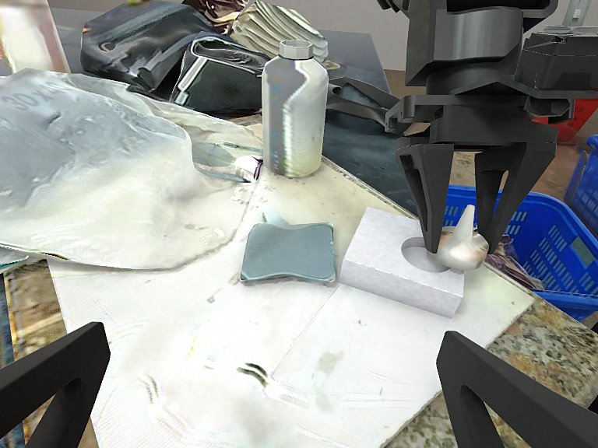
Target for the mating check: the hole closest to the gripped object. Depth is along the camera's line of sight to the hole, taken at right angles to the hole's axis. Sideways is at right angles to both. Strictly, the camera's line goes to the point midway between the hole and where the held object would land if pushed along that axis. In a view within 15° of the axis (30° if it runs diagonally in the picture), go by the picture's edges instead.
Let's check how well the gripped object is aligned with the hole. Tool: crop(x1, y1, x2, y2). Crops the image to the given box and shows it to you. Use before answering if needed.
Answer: crop(390, 140, 570, 320)
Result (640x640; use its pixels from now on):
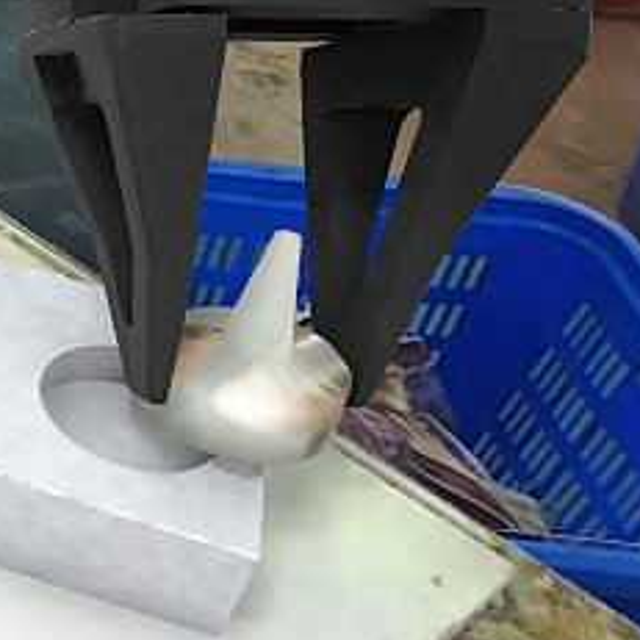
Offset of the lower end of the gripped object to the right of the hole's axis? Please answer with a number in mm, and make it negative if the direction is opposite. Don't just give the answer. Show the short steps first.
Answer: Leading end at (235, 408), hole at (132, 405)
Gap along the axis ≈ 3.9 mm
Pushed straight in, it lands at (228, 422)
Its miss has a component of 95.6 px right
Scale that way ≈ 5.18 px/mm
Offset = 95.6 / 5.18 = 18.5 mm
=> 18.5
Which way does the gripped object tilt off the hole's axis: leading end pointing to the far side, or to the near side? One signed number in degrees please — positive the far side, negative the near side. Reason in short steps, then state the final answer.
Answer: Leading end at (235, 408)
30 mm back along its center line: (273, 285)
If it were straight, that would be at (287, 294)
The difference has a component of 5.0 px to the far side
At about 2.83 px/mm, that's 5.0 / 2.83 = 1.8 mm
Its back end leans asin(1.8 / 30) = 3° that way, so its leading end points to the near side
=> -3
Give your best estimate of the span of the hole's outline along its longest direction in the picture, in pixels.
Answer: 196 px
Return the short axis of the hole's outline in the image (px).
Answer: 116 px
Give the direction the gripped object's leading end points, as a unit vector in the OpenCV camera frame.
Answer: [-0.01, 0.84, 0.54]
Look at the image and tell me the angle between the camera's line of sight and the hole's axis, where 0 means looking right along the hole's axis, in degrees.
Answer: 51°
